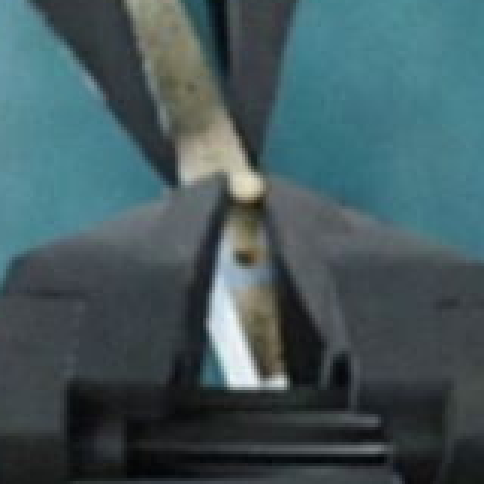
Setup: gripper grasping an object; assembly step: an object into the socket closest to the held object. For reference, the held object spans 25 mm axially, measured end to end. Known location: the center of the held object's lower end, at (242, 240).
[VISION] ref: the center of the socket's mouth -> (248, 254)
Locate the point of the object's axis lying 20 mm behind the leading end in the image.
(246, 198)

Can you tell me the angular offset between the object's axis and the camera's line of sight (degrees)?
27°

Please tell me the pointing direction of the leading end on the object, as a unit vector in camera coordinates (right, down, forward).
[0.00, 0.53, 0.85]

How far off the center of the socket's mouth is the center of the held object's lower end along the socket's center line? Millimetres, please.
6 mm

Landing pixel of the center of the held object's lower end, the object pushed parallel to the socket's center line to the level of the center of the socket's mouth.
(241, 250)

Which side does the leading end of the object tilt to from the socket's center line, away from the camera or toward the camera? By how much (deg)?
away, 1°
